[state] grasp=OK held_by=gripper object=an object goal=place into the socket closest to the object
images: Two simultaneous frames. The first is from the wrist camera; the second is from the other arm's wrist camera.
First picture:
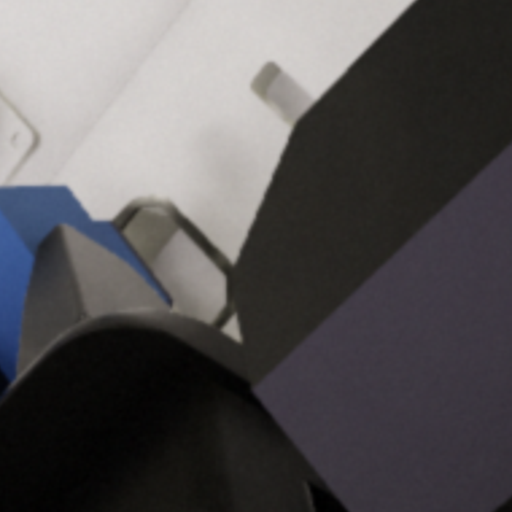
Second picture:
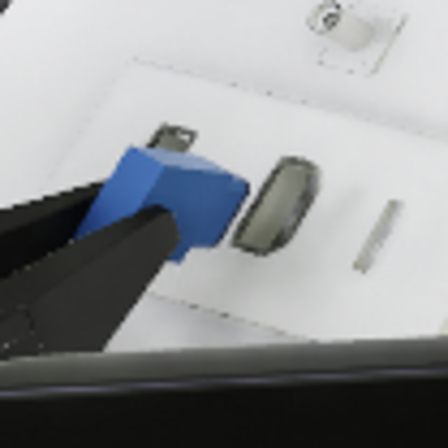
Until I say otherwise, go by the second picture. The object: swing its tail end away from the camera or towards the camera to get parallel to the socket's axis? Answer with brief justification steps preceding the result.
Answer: Leading end at [223, 212]
20 mm back along its center line: [144, 203]
If it were straight, that would be at [162, 188]
The difference has a component of 7.6 px away from the camera
At about 3.85 px/mm, that's 7.6 / 3.85 = 2.0 mm
Its tail end leans asin(2.0 / 20) = 6° that way, so its leading end points towards the camera
So: towards
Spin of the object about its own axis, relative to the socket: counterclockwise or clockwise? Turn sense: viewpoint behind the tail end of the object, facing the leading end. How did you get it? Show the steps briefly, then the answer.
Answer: Across its leading end, its midline runs from [202, 246] to [243, 178]
Matched to the socket, that would run from [207, 248] to [239, 176]
So it's rolled about 10° clockwise
So: clockwise
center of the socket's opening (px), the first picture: [165, 273]
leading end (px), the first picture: [121, 279]
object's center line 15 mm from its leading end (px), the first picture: [55, 287]
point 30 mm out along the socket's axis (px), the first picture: [25, 232]
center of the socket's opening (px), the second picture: [280, 206]
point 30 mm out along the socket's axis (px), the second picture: [194, 171]
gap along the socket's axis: 15.9 mm
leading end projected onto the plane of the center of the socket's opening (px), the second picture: [267, 229]
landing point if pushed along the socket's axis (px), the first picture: [192, 299]
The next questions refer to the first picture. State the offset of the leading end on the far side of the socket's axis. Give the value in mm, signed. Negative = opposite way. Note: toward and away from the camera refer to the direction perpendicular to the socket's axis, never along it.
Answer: -5.1
